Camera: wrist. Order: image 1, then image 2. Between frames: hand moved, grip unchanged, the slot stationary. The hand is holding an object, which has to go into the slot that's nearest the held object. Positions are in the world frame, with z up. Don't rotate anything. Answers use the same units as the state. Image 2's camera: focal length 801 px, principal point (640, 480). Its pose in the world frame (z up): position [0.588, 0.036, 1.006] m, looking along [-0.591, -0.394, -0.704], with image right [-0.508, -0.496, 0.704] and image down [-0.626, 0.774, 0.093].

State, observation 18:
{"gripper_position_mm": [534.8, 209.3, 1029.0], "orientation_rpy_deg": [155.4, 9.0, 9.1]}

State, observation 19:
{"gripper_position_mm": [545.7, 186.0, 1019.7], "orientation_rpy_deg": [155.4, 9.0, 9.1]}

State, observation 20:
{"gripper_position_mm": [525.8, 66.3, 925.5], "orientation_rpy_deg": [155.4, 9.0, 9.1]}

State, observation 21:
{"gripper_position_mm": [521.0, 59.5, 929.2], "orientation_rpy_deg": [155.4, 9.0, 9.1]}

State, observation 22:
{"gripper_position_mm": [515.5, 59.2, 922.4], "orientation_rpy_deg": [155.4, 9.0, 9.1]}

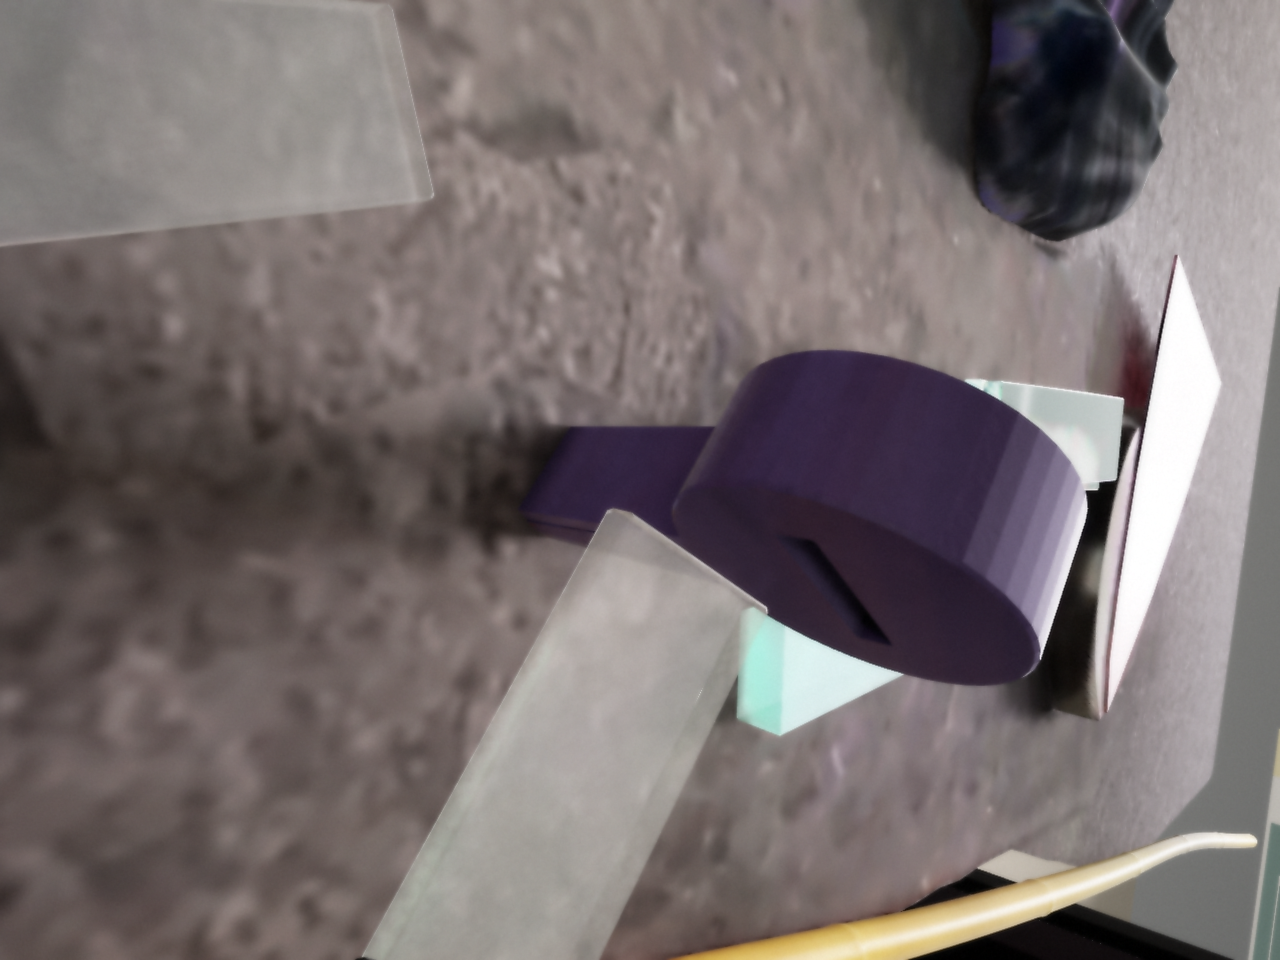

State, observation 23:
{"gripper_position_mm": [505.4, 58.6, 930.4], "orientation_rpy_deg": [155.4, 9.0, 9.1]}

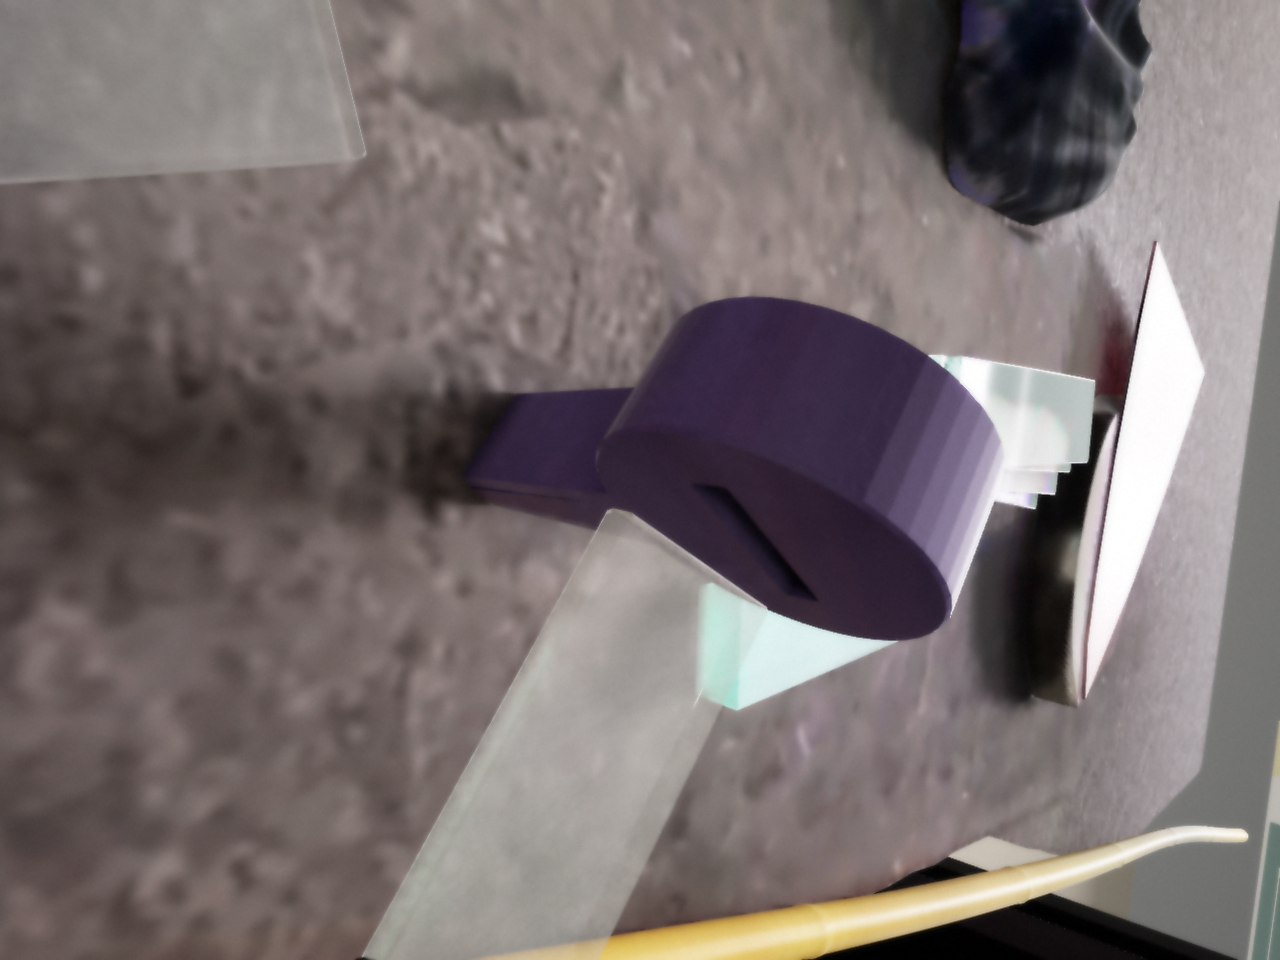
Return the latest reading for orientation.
[155.4, 9.0, 9.1]
